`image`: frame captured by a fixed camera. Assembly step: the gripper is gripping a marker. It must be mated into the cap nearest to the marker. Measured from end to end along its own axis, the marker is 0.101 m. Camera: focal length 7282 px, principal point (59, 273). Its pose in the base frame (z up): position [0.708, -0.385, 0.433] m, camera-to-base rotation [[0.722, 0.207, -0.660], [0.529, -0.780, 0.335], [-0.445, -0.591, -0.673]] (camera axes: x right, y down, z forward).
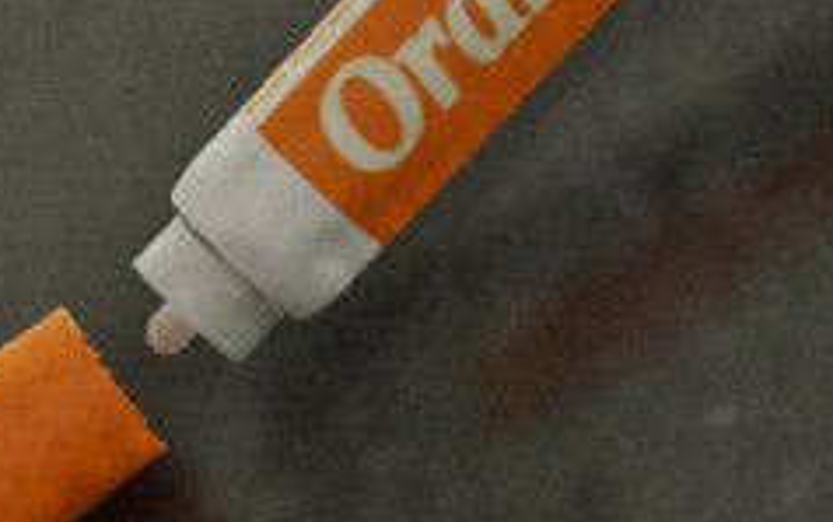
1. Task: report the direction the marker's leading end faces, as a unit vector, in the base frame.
[-0.40, -0.90, -0.19]
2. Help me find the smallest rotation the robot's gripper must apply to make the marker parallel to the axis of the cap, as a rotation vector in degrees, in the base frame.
[-10, 5, -4]
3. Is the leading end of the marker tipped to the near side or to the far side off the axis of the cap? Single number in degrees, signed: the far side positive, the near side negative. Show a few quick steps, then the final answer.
If it were straight, the marker would be seen about 89° from end-on
It's seen about 85° from end-on
Its rear end leans 89 - 85 = 4° to the near side, so its leading end points to the far side
Final answer: 4
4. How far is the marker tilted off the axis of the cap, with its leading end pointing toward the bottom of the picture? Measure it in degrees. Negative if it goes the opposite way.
11
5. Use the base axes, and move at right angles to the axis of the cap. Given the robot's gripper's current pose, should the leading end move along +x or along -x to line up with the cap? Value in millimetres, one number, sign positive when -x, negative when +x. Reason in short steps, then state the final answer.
Move toward the bottom of the picture ≈ 0.1 mm, along [0.60, -0.32, -0.73]
Move to the far side ≈ -0.3 mm, along [-0.64, 0.34, -0.68]
x: 0.1 × 0.6 + -0.3 × -0.64 = 0.3 mm
Final answer: -0.3
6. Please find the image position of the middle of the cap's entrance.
(113, 378)
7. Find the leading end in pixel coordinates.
(153, 348)
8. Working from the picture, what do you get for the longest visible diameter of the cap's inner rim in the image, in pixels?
158 px
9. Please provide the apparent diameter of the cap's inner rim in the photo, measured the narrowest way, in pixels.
3 px
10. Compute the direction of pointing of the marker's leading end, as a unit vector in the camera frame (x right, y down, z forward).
[-0.68, 0.73, 0.09]
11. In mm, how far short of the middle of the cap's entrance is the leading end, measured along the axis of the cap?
4.2 mm
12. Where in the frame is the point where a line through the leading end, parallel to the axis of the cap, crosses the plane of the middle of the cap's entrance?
(113, 377)
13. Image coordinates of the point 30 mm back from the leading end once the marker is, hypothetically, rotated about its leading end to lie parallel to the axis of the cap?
(439, 139)
